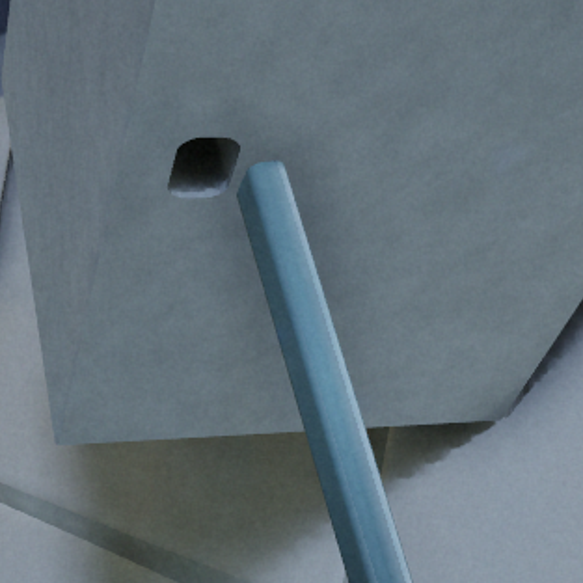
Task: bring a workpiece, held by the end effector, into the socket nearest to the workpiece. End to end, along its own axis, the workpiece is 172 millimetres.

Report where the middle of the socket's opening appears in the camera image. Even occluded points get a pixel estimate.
(203, 168)

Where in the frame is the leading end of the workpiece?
(260, 180)

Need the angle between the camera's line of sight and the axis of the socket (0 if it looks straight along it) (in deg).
51°

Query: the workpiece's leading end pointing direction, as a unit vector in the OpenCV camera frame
[-0.24, -0.89, 0.38]

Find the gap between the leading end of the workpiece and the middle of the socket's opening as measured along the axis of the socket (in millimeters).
4.8 mm

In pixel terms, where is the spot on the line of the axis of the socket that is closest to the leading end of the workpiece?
(216, 223)

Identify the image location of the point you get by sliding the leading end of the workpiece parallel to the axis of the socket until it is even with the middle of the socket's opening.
(246, 125)

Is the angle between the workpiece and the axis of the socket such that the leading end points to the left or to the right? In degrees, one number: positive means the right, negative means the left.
-2

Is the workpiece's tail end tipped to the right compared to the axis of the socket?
yes

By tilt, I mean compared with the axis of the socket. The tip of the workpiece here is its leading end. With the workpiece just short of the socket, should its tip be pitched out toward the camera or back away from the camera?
Back away from the camera

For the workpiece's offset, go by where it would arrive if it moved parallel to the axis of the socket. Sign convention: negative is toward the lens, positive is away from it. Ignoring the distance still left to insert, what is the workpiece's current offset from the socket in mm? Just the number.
-3.3

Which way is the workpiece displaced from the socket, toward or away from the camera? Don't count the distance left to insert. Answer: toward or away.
toward
